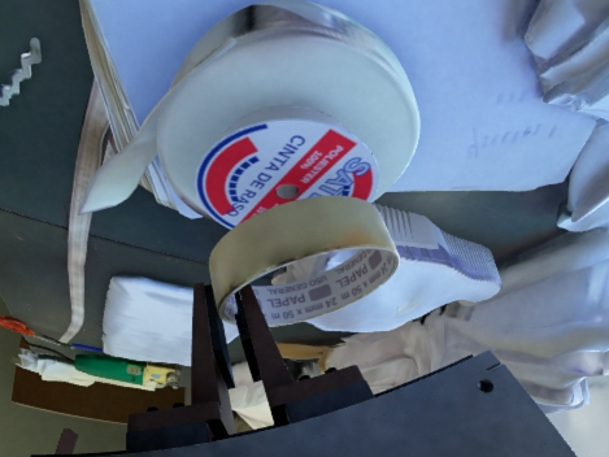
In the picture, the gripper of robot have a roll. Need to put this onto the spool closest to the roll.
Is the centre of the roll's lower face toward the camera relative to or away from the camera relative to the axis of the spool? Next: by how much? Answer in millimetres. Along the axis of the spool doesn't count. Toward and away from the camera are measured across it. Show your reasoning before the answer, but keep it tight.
Leading end at [297, 250], spool at [288, 192]
Gap along the axis ≈ 18.0 mm
Pushed straight on, it lands at [295, 217]
Its miss has a component of 25.1 px away from the camera
Scale that way ≈ 1.31 px/mm
Offset = 25.1 / 1.31 = 19.2 mm
Answer: Away, 19.2 mm
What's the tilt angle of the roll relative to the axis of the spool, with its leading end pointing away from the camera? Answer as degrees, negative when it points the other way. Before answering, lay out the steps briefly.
Leading end at [297, 250]
20 mm back along its center line: [310, 290]
If it were straight, that would be at [300, 291]
The difference has a component of 0.9 px away from the camera
At about 0.91 px/mm, that's 0.9 / 0.91 = 1.0 mm
Its tail end leans asin(1.0 / 20) = 3° that way, so its leading end points toward the camera
Answer: -3
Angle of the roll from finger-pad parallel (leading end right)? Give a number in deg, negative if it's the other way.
0
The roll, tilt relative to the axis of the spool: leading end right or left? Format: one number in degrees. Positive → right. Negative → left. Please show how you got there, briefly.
Leading end at [297, 250]
20 mm back along its center line: [310, 290]
If it were straight, that would be at [300, 291]
The difference has a component of 9.7 px right
At about 2.37 px/mm, that's 9.7 / 2.37 = 4.1 mm
Its tail end leans asin(4.1 / 20) = 12° that way, so its leading end points left
Answer: -12
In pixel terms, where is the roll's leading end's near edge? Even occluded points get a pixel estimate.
[296, 199]
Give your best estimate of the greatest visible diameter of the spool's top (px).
186 px
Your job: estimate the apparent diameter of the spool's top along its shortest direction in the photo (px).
121 px
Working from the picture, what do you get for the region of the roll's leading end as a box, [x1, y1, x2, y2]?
[208, 195, 381, 288]
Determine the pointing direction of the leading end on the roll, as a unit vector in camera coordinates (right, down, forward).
[-0.27, -0.82, 0.51]
